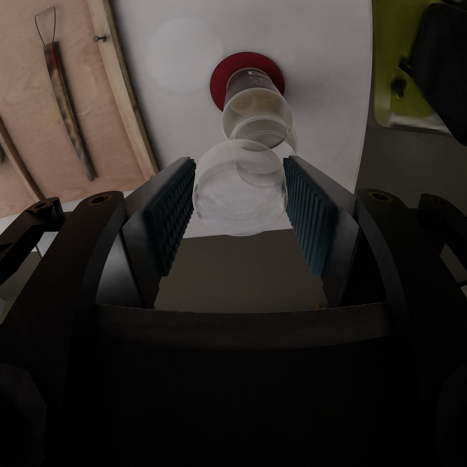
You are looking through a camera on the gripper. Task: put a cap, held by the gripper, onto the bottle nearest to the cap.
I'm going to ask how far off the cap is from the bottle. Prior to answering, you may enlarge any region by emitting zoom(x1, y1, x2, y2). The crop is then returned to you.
zoom(140, 40, 350, 250)
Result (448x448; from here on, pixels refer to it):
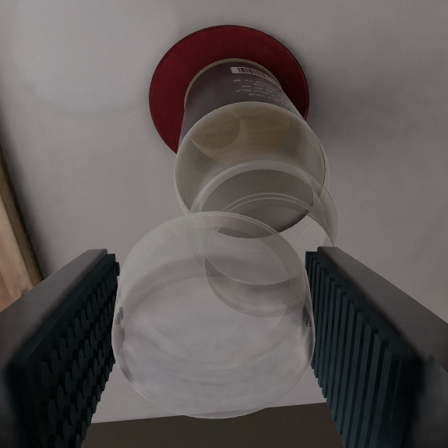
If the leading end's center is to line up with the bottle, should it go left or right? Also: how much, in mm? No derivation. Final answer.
13.9 mm right
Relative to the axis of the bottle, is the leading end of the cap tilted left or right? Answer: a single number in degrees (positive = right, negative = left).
1
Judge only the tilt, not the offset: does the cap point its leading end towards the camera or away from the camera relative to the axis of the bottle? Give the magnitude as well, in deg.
0°
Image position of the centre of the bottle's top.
(269, 259)
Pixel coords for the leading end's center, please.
(213, 294)
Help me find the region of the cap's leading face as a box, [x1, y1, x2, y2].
[119, 208, 308, 364]
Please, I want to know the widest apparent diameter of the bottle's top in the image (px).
133
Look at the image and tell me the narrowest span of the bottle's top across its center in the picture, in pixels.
113
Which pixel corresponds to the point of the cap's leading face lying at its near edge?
(200, 209)
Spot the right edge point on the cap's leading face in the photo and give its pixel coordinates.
(308, 286)
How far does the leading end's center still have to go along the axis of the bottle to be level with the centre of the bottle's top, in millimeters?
16.2 mm
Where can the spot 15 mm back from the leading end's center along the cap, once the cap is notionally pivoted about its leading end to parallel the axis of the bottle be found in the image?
(214, 336)
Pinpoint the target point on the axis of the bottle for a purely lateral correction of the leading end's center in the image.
(276, 295)
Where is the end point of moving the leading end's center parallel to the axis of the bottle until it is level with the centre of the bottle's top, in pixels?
(213, 258)
